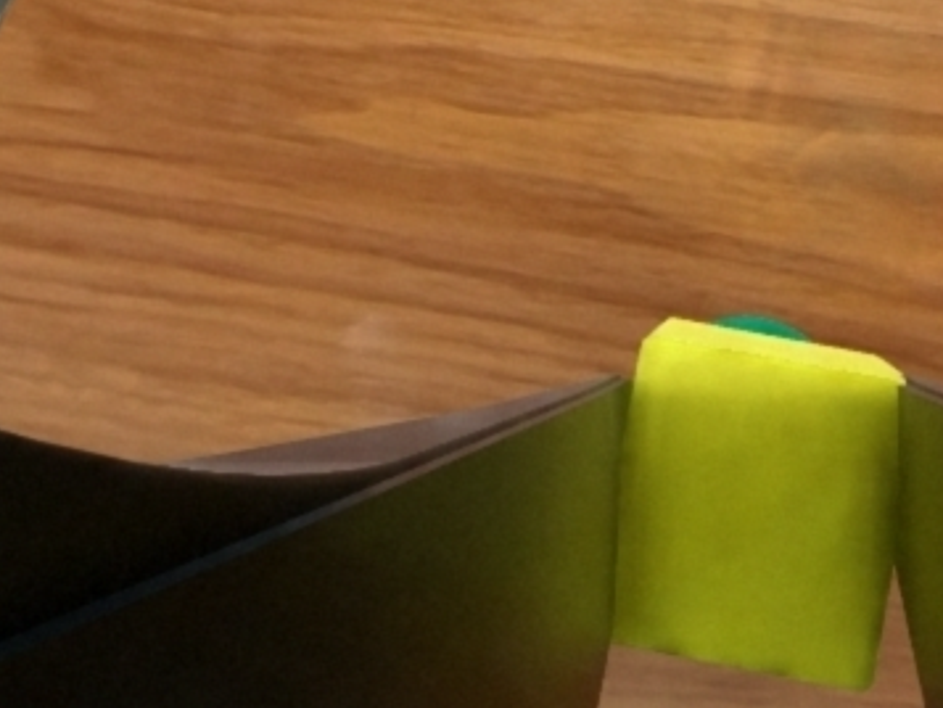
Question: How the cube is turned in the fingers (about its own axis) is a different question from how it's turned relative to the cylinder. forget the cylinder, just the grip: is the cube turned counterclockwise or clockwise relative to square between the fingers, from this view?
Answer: clockwise
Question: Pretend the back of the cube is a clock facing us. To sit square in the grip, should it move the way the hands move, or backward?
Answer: It should move backward, 11.2°.
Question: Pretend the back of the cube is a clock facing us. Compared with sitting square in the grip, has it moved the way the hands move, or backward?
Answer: It has moved the way the hands move, 11.2°.
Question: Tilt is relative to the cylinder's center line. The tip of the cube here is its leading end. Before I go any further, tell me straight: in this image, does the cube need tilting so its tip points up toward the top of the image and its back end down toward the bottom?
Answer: No
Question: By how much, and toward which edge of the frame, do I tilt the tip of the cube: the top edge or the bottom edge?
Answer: 17.0° toward the bottom edge
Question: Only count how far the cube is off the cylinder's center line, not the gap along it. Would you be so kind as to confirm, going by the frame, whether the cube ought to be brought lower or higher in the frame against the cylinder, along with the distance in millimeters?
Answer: Higher, 4.6 mm
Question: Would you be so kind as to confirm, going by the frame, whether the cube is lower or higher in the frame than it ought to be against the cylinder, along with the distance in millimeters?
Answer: Lower, 4.6 mm
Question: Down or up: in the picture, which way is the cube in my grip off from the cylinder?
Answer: down
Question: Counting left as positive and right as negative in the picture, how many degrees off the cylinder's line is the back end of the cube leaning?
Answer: 2.9°
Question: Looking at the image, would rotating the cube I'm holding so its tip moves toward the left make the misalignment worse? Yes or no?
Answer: No
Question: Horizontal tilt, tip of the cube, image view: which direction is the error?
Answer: Right
